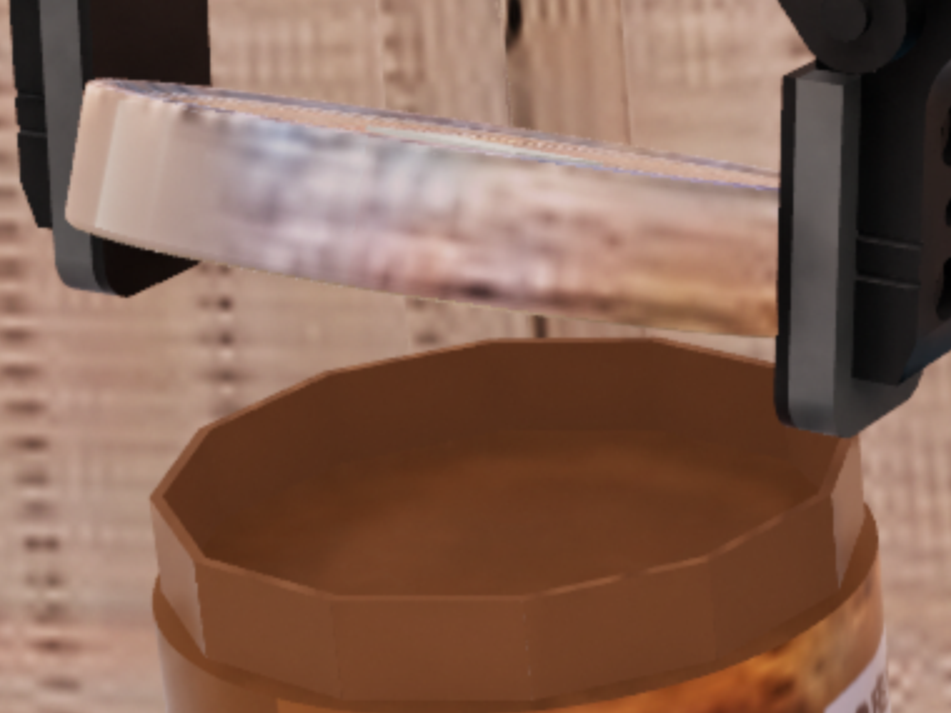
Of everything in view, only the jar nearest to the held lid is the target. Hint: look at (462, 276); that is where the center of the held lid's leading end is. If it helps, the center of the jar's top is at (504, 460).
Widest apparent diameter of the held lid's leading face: 800 px
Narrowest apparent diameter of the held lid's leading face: 55 px
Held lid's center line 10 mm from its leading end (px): (475, 182)
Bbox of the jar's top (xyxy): [154, 335, 851, 602]
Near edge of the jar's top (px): (520, 601)
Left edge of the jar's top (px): (150, 496)
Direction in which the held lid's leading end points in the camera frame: [-0.14, 0.98, 0.13]
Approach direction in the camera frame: [0.09, 0.91, 0.40]
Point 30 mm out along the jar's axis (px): (478, 196)
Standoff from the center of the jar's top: 23 mm
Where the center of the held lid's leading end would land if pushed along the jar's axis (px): (482, 475)
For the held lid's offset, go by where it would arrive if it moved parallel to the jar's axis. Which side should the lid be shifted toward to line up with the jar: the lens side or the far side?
the far side
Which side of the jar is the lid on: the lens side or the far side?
the lens side
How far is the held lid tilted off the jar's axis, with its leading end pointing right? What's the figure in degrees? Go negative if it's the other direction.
-14
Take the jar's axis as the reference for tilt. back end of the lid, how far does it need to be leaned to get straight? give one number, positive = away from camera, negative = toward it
-15°
